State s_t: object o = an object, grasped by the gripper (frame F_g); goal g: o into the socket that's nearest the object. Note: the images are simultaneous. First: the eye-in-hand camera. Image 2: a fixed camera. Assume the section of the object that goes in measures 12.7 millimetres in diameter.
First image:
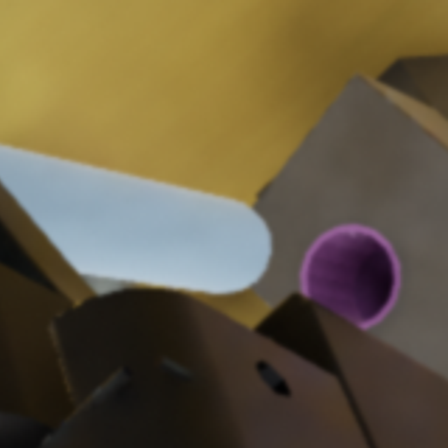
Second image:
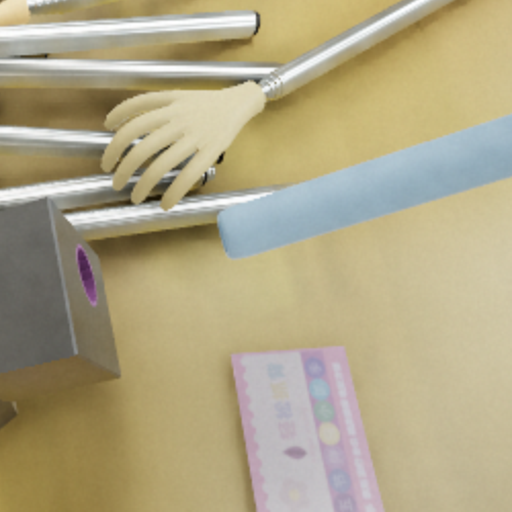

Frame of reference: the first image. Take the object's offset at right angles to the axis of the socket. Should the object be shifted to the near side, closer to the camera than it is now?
Yes

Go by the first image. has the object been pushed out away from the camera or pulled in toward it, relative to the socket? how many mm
pushed out away from the camera, 2.5 mm

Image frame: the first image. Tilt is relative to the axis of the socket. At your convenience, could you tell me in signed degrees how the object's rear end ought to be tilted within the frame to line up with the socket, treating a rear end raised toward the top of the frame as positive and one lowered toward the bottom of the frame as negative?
+2°

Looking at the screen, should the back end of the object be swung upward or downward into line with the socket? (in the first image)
upward

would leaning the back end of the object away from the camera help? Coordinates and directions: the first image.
no

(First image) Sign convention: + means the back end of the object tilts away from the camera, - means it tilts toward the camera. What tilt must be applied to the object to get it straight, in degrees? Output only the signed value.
-3

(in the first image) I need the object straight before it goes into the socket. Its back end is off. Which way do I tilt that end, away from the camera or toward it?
Toward the camera.
